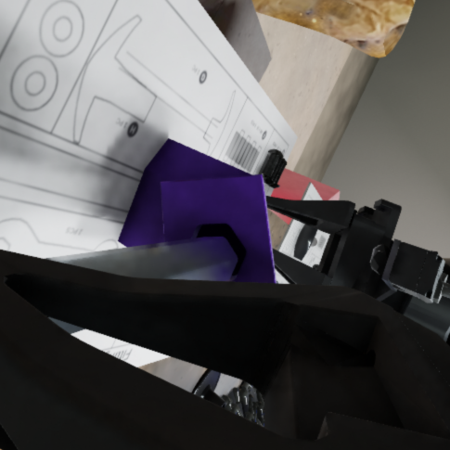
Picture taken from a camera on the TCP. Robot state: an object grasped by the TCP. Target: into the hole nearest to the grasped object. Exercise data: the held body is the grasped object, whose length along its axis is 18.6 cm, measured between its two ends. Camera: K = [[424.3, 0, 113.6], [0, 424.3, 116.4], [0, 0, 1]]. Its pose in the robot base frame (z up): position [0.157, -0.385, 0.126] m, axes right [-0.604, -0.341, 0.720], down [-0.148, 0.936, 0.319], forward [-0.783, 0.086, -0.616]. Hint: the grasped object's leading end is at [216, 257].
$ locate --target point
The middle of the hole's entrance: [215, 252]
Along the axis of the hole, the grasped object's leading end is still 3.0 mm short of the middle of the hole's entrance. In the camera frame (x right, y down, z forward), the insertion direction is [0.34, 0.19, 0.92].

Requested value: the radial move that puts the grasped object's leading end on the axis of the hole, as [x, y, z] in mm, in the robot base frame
[0.2, -1.5, -1.4]
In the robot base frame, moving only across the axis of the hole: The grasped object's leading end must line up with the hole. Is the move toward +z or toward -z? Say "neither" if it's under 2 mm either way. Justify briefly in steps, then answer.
Move to the right ≈ -0.6 mm, along [-0.29, -0.42, 0.86]
Move toward the bottom of the picture ≈ -1.9 mm, along [0.02, 0.90, 0.44]
z: -0.6 × 0.86 + -1.9 × 0.44 = -1.4 mm
Answer: neither
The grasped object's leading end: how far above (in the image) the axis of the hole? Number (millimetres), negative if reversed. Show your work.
Leading end at [216, 257], hole at [215, 252]
Gap along the axis ≈ 3.0 mm
Pushed straight in, it lands at [217, 257]
Its miss has a component of 5.0 px toward the bottom of the picture
Scale that way ≈ 2.6 px/mm
Offset = 5.0 / 2.6 = 1.9 mm
Answer: -1.9
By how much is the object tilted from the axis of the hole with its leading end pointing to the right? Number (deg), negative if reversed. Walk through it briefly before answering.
Leading end at [216, 257]
50 mm back along its center line: [146, 274]
If it were straight, that would be at [195, 277]
The difference has a component of 50.4 px to the left
At about 3.33 px/mm, that's 50.4 / 3.33 = 15.1 mm
Its tail end leans asin(15.1 / 50) = 18° that way, so its leading end points to the right
Answer: +18
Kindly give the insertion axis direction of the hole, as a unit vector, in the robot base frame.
[-0.96, 0.14, -0.26]
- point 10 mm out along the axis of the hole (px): [212, 254]
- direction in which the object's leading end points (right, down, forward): [0.61, 0.16, 0.78]
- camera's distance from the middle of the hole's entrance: 18.4 cm
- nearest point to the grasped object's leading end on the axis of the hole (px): [214, 252]
